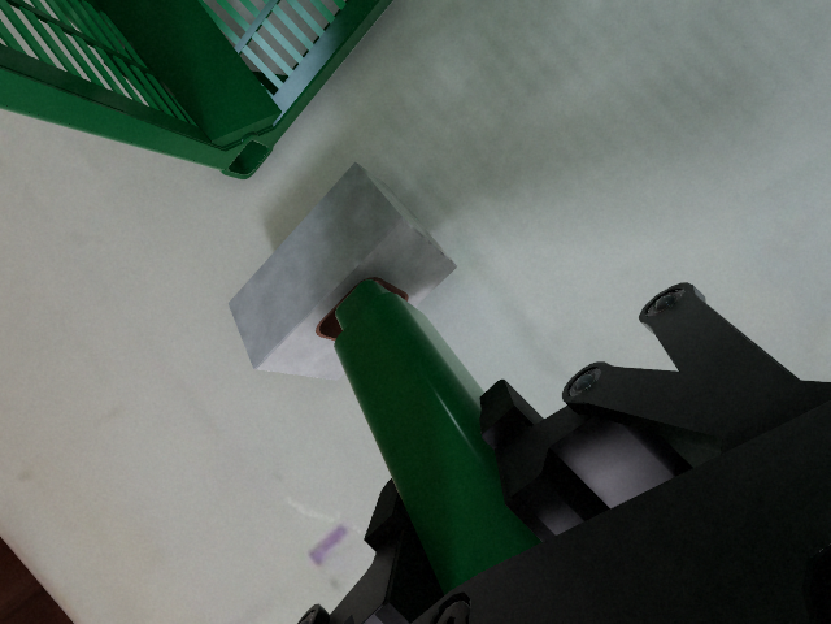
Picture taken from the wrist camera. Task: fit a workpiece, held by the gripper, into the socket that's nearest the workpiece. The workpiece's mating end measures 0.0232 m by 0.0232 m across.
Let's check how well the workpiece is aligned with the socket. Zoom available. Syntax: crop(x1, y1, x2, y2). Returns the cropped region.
crop(220, 110, 650, 540)
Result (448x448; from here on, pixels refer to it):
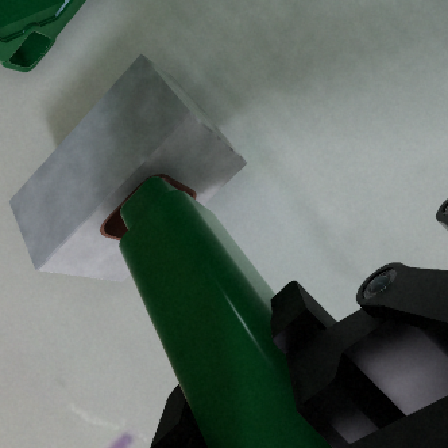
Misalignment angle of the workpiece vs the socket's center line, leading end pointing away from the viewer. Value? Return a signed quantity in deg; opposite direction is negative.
14
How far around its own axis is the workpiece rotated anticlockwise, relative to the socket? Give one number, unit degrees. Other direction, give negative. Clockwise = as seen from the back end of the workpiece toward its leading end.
-2
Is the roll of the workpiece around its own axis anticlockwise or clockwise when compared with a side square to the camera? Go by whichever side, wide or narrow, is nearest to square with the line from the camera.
anticlockwise
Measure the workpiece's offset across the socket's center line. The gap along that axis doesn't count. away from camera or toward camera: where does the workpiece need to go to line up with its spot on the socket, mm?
away from camera, 11.4 mm
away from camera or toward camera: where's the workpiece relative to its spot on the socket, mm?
toward camera, 11.4 mm
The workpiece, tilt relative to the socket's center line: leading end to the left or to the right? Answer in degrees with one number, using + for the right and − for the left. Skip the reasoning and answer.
1
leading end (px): [152, 203]
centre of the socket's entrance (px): [150, 212]
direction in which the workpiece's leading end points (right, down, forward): [-0.44, -0.58, 0.68]
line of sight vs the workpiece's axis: 42 degrees
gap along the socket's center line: 5.2 mm
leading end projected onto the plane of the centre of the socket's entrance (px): [144, 191]
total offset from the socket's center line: 11.6 mm
